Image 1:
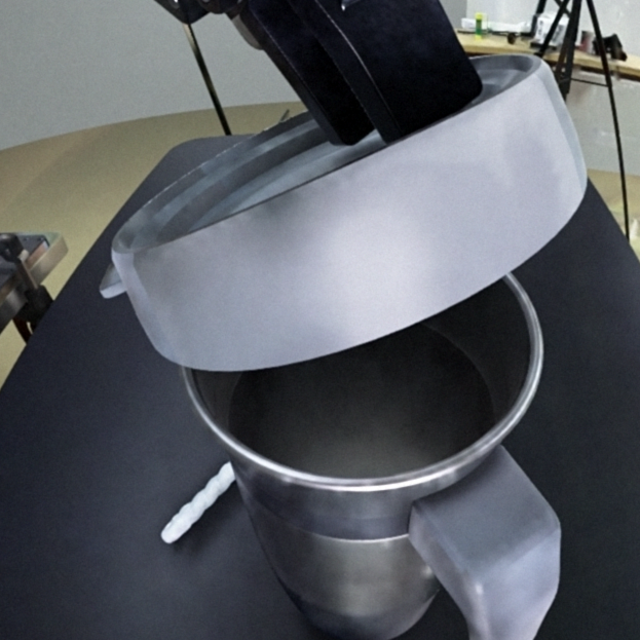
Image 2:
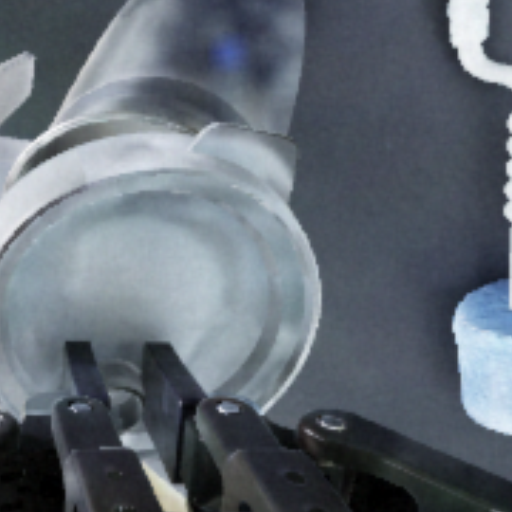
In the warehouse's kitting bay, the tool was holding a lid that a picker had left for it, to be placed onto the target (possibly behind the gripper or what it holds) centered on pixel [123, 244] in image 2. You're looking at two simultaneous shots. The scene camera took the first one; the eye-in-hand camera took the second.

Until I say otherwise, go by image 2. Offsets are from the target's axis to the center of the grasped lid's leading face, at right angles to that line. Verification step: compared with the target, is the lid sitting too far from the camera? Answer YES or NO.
YES
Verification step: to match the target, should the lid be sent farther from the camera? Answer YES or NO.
NO
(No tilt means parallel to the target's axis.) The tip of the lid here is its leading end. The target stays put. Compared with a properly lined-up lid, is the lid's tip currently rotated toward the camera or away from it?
The tip is rotated 15° away from the camera.
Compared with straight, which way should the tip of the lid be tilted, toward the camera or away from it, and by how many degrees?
Toward the camera, 15°
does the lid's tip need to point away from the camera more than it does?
no
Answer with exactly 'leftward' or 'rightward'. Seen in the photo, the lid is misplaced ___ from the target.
rightward
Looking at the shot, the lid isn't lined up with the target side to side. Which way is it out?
Right
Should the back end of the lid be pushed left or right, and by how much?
Left, 18°
